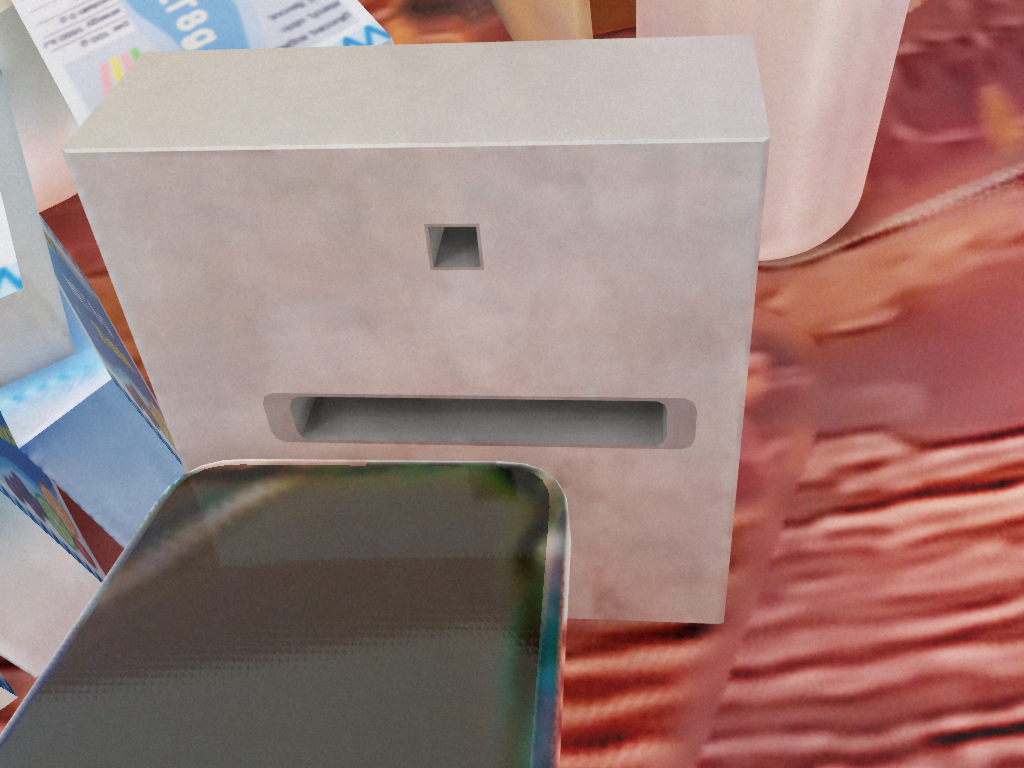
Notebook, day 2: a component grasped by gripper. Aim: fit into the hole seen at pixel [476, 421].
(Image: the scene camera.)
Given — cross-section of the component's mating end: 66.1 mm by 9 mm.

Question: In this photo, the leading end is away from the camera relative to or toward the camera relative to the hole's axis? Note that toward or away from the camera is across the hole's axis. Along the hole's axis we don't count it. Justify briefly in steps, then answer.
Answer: Leading end at (374, 475), hole at (476, 421)
Gap along the axis ≈ 22.0 mm
Pushed straight in, it lands at (399, 385)
Its miss has a component of 17.5 px toward the camera
Scale that way ≈ 4.12 px/mm
Offset = 17.5 / 4.12 = 4.2 mm
Answer: toward
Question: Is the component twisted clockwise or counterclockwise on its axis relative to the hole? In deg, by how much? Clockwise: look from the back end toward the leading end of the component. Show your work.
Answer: Across its leading end, its midline runs from (215, 474) to (543, 477)
Matched to the hole, that would run from (213, 468) to (543, 483)
So it's rolled about 3° counterclockwise
Answer: counterclockwise, 3°
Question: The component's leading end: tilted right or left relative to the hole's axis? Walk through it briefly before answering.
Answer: Leading end at (374, 475)
30 mm back along its center line: (323, 622)
If it were straight, that would be at (332, 631)
The difference has a component of 10.5 px left
At about 7.27 px/mm, that's 10.5 / 7.27 = 1.4 mm
Its back end leans asin(1.4 / 30) = 3° that way, so its leading end points right
Answer: right
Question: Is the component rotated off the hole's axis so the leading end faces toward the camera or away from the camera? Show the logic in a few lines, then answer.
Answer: If it were straight, the component would be seen about 48° from end-on
It's seen about 45° from end-on
Its back end leans 48 - 45 = 3° toward the camera, so its leading end points away from the camera
Answer: away
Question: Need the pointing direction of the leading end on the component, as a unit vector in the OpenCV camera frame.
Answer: [0.13, -0.60, 0.79]
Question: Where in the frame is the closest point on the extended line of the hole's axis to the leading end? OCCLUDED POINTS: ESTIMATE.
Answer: (459, 512)
